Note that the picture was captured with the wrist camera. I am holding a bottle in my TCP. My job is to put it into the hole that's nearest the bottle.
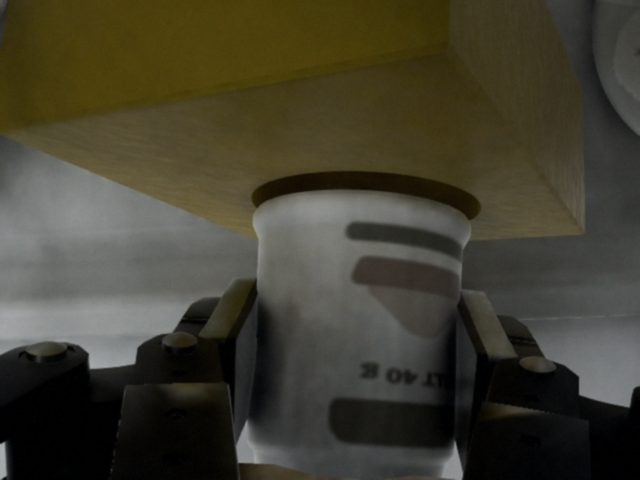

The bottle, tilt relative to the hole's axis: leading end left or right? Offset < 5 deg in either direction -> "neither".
neither
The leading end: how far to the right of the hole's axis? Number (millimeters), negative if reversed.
-1
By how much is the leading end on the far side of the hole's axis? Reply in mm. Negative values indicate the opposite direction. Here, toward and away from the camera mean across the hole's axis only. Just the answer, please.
2
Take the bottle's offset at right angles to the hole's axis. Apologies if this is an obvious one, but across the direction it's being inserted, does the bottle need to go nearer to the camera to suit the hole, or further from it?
nearer
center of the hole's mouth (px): [364, 207]
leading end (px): [361, 220]
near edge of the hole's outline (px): [366, 171]
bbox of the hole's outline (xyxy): [251, 171, 480, 234]
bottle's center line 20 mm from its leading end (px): [356, 319]
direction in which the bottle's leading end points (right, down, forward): [0.06, -0.97, 0.23]
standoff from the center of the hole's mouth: 2 mm
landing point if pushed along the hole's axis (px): [361, 210]
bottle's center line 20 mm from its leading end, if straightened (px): [356, 319]
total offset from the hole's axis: 2 mm
